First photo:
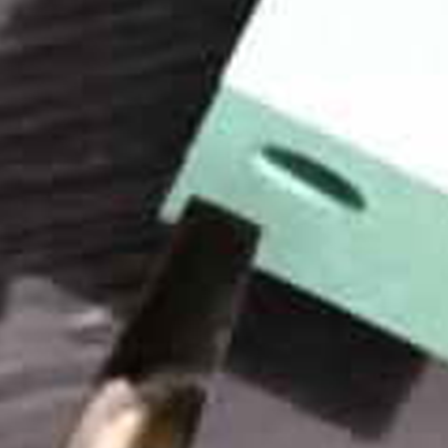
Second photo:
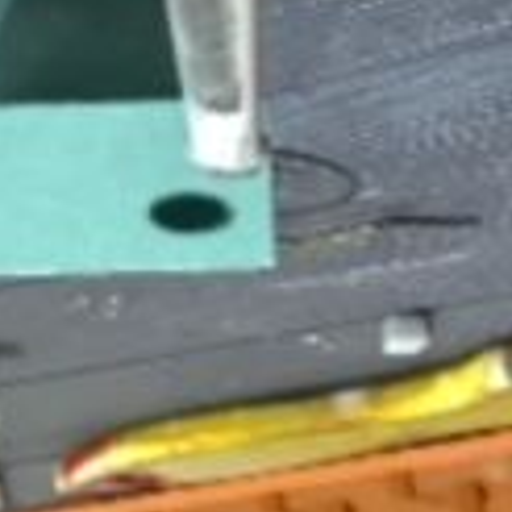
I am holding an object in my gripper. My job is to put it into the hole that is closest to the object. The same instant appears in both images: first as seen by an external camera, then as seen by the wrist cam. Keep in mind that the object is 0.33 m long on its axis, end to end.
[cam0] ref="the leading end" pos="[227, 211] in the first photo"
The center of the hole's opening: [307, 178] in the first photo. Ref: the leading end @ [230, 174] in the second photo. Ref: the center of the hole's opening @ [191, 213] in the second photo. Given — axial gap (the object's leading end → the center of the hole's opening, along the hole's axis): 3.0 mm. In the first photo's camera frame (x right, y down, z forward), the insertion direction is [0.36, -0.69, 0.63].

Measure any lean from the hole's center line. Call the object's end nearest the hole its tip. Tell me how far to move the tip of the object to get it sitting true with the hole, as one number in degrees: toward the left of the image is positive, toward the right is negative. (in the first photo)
-3°
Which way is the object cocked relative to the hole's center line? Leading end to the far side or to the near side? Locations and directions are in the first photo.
near side
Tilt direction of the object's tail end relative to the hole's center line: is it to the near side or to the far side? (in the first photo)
far side
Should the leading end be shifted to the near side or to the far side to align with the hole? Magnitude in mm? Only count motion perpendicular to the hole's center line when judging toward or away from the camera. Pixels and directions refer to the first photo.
near side, 4.0 mm
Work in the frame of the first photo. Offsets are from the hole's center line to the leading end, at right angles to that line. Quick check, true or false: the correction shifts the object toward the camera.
True
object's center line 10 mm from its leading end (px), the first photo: [183, 317]
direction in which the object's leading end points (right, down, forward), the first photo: [0.33, -0.77, 0.55]
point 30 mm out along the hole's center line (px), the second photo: [202, 215]
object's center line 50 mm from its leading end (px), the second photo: [224, 116]
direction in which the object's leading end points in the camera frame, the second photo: [0.06, 0.31, 0.95]
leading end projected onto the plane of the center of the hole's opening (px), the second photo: [229, 174]
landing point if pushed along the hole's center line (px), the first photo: [240, 184]
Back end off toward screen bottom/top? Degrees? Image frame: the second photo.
Toward screen top, 6°
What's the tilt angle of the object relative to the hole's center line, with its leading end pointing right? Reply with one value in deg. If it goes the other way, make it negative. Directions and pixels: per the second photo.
3
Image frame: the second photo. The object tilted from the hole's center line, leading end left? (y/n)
no
